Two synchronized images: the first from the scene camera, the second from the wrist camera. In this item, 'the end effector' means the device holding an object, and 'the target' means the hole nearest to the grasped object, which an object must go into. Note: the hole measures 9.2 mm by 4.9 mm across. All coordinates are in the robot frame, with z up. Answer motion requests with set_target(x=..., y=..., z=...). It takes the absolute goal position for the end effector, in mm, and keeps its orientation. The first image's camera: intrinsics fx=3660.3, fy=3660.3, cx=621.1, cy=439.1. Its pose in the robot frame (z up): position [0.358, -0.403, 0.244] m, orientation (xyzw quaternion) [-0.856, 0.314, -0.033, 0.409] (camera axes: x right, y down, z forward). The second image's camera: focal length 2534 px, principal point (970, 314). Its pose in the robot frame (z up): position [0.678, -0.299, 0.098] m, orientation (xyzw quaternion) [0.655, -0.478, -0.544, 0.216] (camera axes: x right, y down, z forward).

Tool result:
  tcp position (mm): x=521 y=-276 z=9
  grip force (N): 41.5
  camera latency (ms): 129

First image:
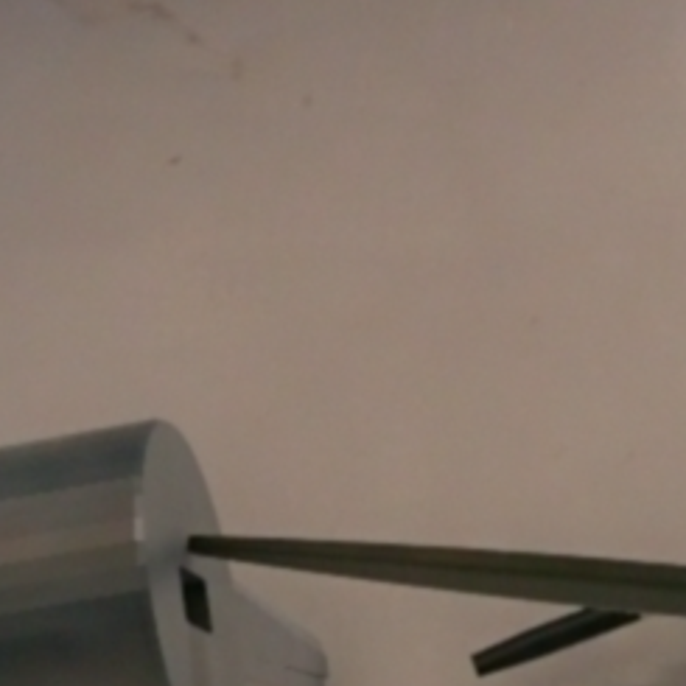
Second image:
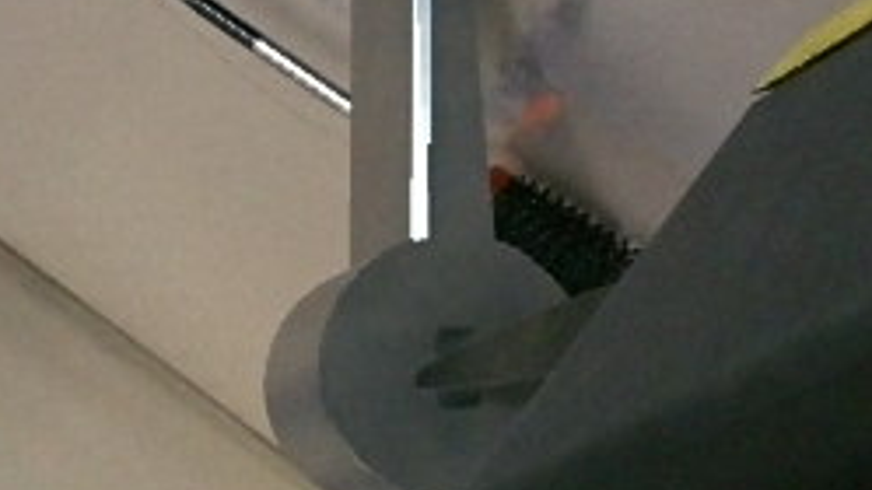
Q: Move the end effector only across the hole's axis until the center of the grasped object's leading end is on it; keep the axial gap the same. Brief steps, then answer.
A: Now at x=521 y=-276 z=9
Move by x=-1 y=-2 z=-4
x: 521 - 1 = 520
y: -276 - 2 = -278
z: 9 - 4 = 5
Final answer: set_target(x=520, y=-278, z=5)
